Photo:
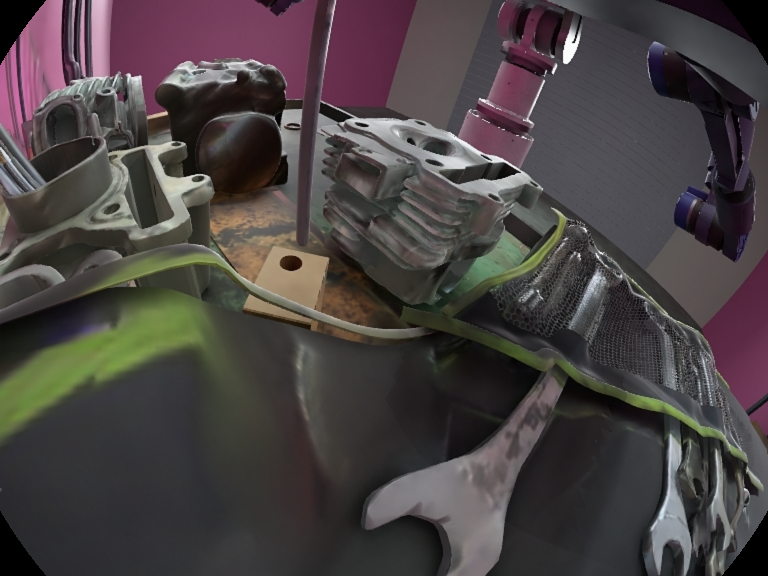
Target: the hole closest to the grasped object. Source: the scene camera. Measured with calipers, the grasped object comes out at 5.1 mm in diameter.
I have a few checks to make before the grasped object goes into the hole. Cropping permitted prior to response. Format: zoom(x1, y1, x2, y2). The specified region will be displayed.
zoom(230, 170, 390, 330)
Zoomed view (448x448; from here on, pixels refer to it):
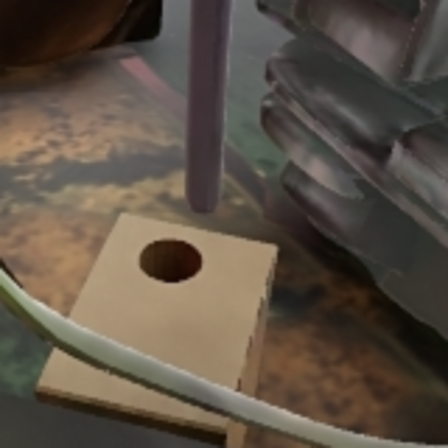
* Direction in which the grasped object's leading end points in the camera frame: [-0.20, 0.63, 0.75]
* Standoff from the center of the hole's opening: 23 mm

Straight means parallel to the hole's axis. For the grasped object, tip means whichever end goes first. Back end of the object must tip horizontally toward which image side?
Right

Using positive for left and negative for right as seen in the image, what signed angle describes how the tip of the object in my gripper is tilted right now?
-3.3°
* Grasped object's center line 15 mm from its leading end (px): (205, 118)
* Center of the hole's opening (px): (170, 260)

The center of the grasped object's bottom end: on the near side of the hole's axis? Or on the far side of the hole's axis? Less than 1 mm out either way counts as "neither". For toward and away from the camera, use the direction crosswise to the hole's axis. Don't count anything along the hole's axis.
Near side

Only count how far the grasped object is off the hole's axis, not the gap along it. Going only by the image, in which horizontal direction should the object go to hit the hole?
Leftward

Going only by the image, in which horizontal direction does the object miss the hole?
Rightward
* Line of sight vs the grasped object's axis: 47.4°
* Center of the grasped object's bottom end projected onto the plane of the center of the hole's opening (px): (193, 316)
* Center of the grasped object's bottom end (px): (203, 203)

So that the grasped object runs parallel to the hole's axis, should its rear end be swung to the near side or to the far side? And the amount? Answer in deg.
4.6° to the far side
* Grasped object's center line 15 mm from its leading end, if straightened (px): (212, 114)
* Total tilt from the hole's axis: 5.6°
